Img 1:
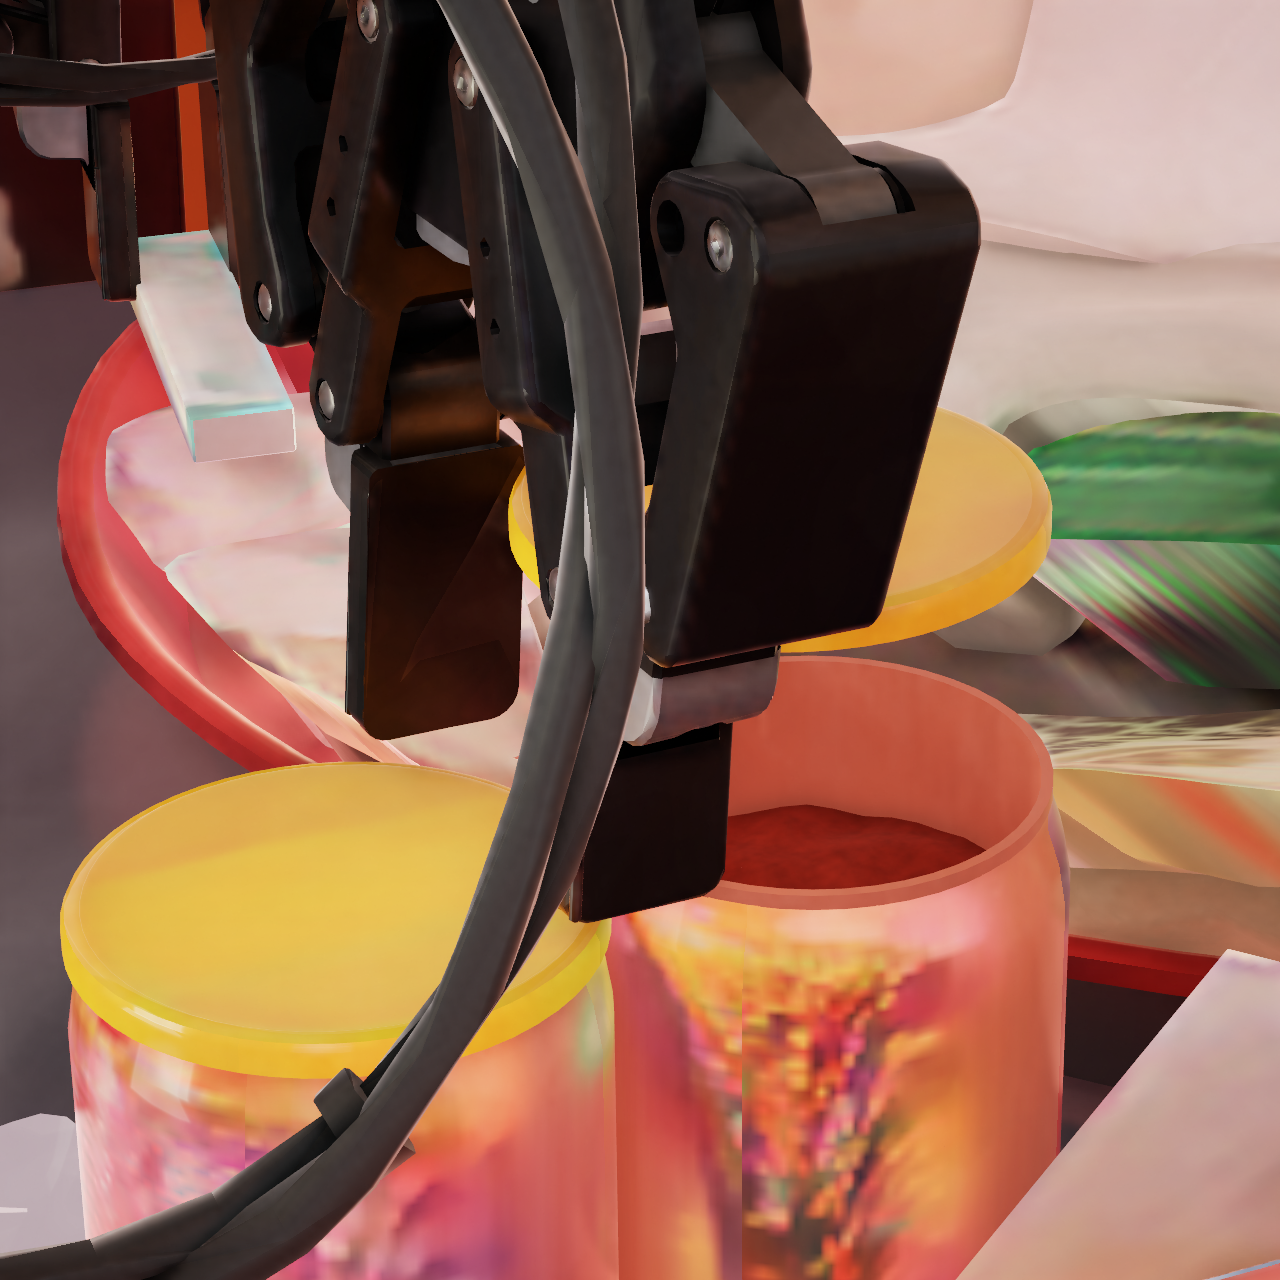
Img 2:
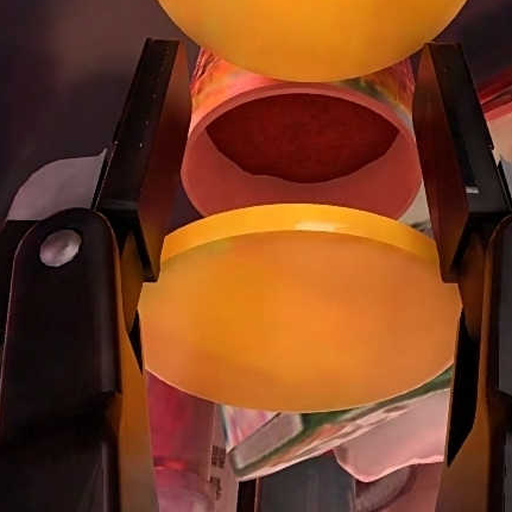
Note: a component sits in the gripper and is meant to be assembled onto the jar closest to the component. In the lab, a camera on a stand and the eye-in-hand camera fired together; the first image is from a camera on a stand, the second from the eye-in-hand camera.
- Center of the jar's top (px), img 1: (810, 770)
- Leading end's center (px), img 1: (779, 526)
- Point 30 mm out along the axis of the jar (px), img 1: (812, 559)
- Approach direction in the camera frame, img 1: [0.01, 0.88, 0.47]
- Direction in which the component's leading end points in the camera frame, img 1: [0.02, 0.89, 0.46]
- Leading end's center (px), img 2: (297, 312)
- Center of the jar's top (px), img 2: (301, 179)
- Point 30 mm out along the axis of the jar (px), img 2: (299, 296)
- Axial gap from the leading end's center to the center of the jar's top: 36 mm
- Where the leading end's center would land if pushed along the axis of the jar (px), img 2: (300, 166)
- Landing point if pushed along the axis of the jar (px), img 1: (779, 780)
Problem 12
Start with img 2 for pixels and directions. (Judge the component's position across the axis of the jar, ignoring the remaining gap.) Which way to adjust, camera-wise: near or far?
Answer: Far.
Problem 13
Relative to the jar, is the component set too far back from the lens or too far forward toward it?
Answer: Too far forward toward the lens, 5 mm.
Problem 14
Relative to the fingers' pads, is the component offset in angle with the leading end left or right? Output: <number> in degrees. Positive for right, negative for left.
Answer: 0
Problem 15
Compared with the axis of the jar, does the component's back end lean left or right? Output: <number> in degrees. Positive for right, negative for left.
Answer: 1
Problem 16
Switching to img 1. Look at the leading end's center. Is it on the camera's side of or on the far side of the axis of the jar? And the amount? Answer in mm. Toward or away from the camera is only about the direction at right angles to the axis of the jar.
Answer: Camera's side, 3 mm
